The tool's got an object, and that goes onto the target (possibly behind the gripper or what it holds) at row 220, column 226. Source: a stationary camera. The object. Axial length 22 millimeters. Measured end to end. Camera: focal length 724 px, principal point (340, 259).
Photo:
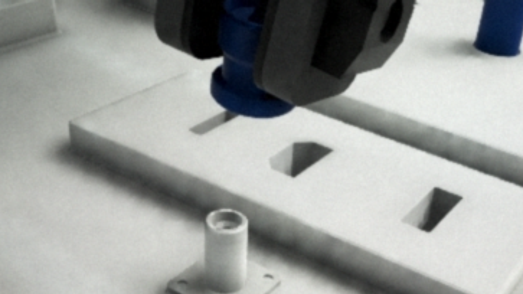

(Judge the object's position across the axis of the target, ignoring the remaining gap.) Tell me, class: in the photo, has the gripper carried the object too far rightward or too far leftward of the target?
It has carried it too far rightward.
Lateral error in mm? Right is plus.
4 mm
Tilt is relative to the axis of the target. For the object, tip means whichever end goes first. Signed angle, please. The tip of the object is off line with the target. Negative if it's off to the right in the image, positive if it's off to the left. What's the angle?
4°
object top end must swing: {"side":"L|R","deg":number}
{"side":"L","deg":4}
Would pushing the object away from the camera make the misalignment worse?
No
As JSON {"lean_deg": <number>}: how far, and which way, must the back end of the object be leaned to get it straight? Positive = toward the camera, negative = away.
{"lean_deg": -4}
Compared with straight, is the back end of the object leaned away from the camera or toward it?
Toward the camera
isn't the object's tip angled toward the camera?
no
